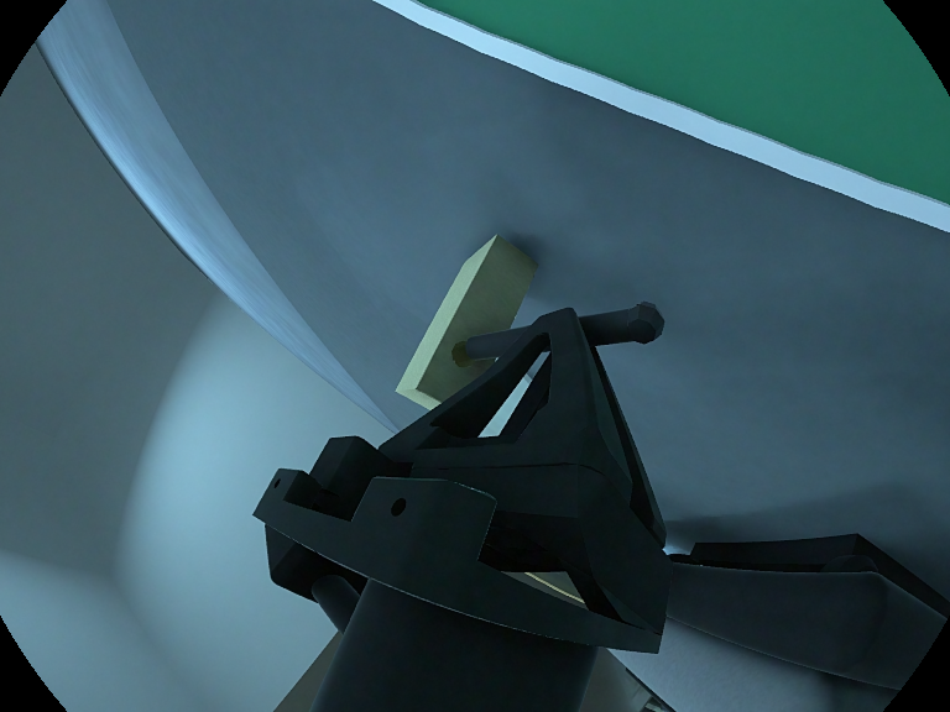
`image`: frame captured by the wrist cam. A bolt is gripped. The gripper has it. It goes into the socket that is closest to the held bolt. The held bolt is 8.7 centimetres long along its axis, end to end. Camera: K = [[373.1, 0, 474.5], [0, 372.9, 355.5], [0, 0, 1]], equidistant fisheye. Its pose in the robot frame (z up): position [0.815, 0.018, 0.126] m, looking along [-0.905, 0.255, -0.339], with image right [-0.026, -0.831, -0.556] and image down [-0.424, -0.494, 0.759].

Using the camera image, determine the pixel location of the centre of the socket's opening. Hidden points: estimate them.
[464, 354]
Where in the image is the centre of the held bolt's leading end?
[474, 348]
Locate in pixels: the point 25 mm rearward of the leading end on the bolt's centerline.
[516, 341]
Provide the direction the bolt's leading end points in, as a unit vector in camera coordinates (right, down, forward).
[-0.68, 0.09, 0.73]
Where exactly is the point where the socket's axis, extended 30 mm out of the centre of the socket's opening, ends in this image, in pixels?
[493, 345]
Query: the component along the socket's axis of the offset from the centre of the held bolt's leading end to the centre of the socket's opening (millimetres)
8.0
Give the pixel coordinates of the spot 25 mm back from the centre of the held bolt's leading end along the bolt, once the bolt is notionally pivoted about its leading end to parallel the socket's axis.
[500, 339]
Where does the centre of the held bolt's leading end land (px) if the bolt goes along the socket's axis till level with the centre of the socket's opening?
[467, 350]
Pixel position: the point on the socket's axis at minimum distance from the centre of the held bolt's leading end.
[471, 352]
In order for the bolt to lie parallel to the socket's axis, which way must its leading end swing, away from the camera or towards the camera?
Away
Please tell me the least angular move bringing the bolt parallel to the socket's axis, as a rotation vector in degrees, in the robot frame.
[-6, -10, 15]
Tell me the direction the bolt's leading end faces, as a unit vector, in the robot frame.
[-0.68, 0.70, 0.20]
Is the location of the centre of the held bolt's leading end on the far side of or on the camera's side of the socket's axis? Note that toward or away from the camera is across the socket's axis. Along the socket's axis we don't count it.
Far side
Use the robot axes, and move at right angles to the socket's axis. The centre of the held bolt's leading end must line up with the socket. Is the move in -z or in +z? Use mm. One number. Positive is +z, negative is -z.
2.6
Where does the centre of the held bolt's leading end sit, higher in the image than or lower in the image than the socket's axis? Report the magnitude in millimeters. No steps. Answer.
1.4 mm higher
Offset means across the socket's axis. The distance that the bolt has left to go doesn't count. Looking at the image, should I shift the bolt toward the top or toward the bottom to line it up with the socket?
Shift it toward the bottom of the image.
